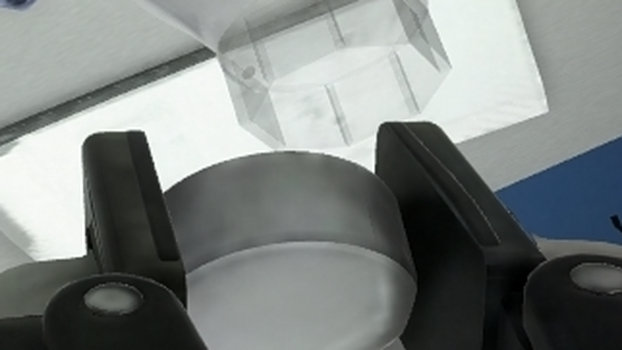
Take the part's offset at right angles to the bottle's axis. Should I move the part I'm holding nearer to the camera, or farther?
I should move it nearer.
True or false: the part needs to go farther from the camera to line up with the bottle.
False
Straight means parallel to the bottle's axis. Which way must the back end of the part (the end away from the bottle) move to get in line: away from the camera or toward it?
Away from the camera
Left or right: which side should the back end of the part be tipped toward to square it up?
Right
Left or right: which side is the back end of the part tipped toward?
Left
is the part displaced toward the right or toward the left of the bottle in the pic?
toward the left
